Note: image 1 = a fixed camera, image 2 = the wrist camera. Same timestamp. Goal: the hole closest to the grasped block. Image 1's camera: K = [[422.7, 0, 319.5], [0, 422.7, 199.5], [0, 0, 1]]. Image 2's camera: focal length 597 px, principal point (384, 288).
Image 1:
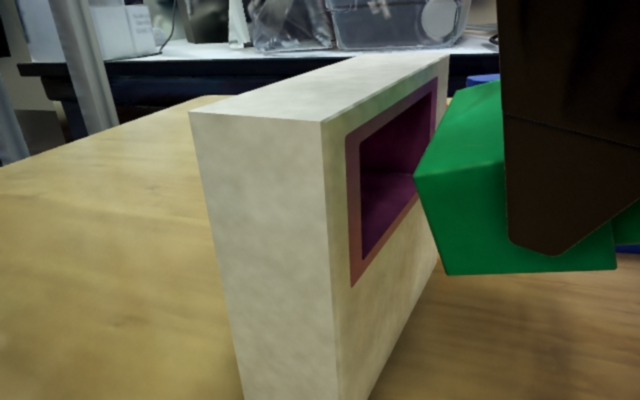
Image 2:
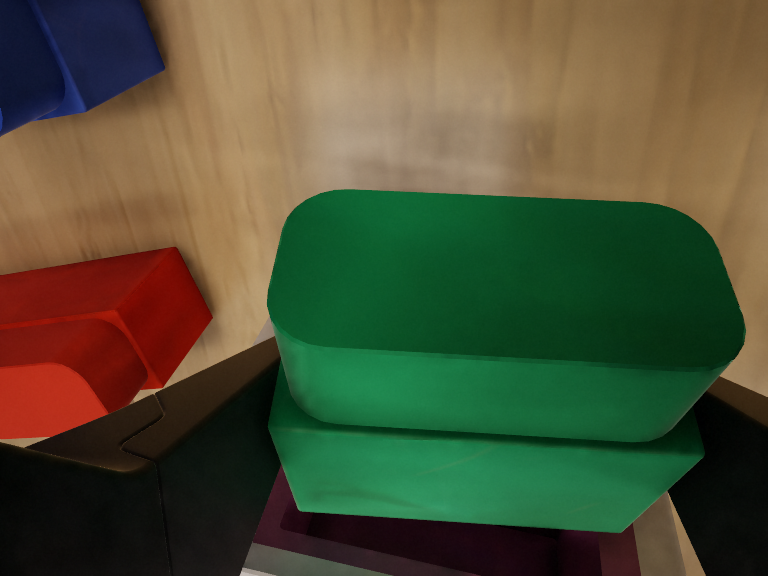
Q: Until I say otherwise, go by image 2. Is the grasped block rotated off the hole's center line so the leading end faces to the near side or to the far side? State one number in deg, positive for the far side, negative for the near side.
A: 17.3

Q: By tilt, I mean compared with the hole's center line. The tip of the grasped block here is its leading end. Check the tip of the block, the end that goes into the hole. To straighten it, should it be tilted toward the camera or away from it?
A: Toward the camera

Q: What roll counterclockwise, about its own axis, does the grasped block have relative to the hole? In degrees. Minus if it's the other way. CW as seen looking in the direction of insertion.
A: 8.0

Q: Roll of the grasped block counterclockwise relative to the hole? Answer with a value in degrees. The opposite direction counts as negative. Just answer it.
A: 8.0

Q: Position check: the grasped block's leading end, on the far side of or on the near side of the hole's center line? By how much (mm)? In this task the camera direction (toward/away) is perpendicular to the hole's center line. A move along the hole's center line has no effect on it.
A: Far side, 0.2 mm

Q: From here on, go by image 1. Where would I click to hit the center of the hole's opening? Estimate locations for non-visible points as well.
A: (401, 164)

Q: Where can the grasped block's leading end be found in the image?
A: (452, 171)

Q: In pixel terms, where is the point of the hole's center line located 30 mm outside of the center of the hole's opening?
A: (500, 176)

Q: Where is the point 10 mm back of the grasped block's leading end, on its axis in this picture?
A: (485, 165)

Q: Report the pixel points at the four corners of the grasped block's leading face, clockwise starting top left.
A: (455, 90), (477, 167), (446, 277), (411, 176)

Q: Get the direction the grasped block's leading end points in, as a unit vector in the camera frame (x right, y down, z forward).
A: [-0.83, 0.13, 0.54]

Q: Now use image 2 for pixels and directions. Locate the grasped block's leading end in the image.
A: (457, 445)

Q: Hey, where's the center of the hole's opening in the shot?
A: (446, 493)

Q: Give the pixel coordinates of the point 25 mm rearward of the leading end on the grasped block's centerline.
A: (471, 388)

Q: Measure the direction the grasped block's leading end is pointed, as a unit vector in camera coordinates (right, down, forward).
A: [0.00, 0.61, 0.79]

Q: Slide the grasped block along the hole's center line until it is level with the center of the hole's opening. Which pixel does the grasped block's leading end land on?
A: (446, 492)

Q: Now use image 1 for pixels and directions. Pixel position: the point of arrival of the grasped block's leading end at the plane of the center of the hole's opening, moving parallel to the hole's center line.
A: (401, 165)

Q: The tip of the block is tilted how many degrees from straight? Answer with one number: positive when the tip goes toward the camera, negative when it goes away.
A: -5.3°
